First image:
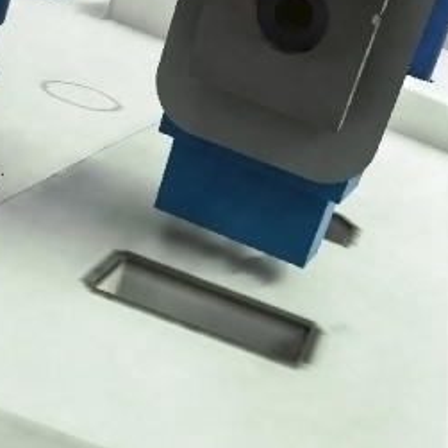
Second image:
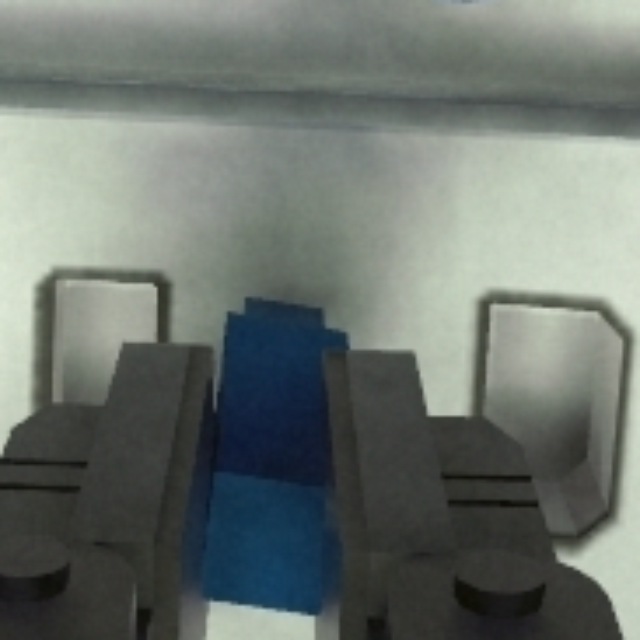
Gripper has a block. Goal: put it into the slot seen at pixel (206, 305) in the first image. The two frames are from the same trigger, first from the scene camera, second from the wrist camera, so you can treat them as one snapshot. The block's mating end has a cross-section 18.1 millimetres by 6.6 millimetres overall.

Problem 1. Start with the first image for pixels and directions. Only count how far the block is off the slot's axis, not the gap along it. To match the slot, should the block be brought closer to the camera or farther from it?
Closer
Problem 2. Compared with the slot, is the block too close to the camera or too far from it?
Too far
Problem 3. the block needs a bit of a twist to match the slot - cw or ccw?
ccw
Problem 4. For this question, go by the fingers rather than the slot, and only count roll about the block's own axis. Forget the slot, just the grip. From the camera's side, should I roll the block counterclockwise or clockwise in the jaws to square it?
counterclockwise
